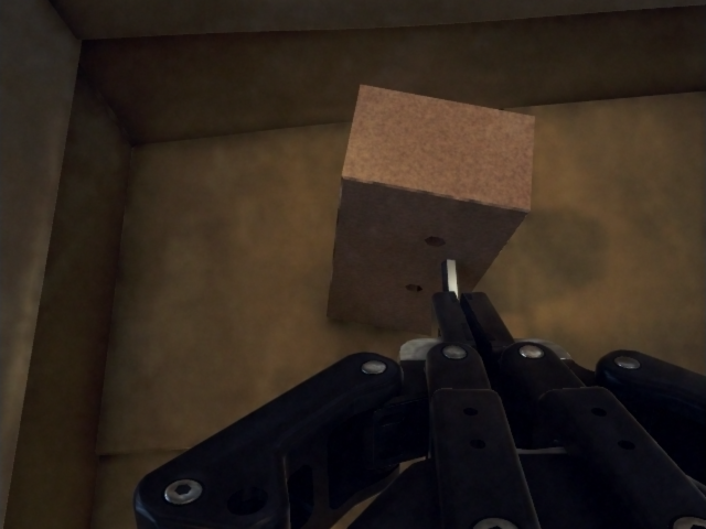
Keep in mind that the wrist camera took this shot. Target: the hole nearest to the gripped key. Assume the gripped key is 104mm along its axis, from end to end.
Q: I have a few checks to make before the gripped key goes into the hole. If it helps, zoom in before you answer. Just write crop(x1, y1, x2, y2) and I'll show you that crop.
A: crop(390, 190, 510, 310)
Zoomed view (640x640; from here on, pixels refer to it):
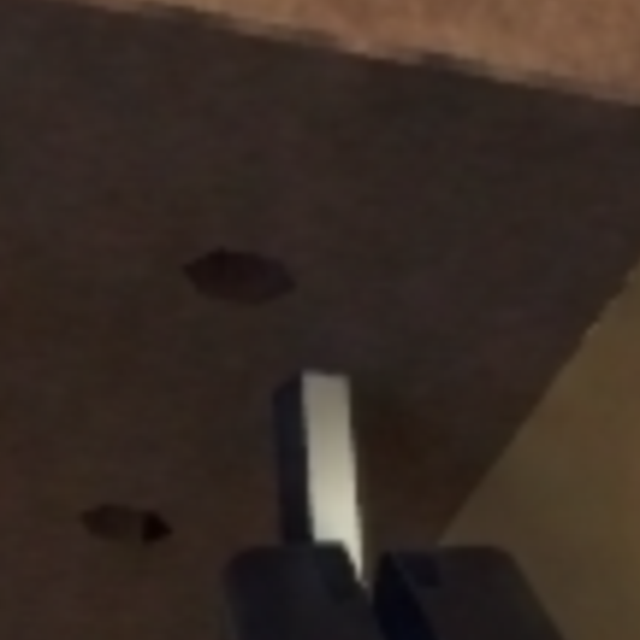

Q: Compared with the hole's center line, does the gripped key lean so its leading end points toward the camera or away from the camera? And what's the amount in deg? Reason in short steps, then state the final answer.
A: If it were straight, the gripped key would be seen about 65° from end-on
It's seen about 53° from end-on
Its back end leans 65 - 53 = 12° toward the camera, so its leading end points away from the camera
So: away, 12 degrees

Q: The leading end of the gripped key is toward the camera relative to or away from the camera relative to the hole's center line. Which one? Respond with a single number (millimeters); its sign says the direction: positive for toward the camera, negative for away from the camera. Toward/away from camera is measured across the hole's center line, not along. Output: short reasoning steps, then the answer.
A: Leading end at [316, 393], hole at [239, 277]
Gap along the axis ≈ 2.5 mm
Pushed straight in, it lands at [320, 357]
Its miss has a component of 70.2 px away from the camera
Scale that way ≈ 7.42 px/mm
Offset = 70.2 / 7.42 = 9.5 mm
So: -9.5

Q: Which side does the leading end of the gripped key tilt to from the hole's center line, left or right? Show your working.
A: Leading end at [316, 393]
10 mm back along its center line: [325, 527]
If it were straight, that would be at [299, 542]
The difference has a component of 23.4 px right
At about 17.05 px/mm, that's 23.4 / 17.05 = 1.4 mm
Its back end leans asin(1.4 / 10) = 8° that way, so its leading end points left
So: left

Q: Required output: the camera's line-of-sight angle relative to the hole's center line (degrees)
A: 63 degrees

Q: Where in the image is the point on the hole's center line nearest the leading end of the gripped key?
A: [234, 315]
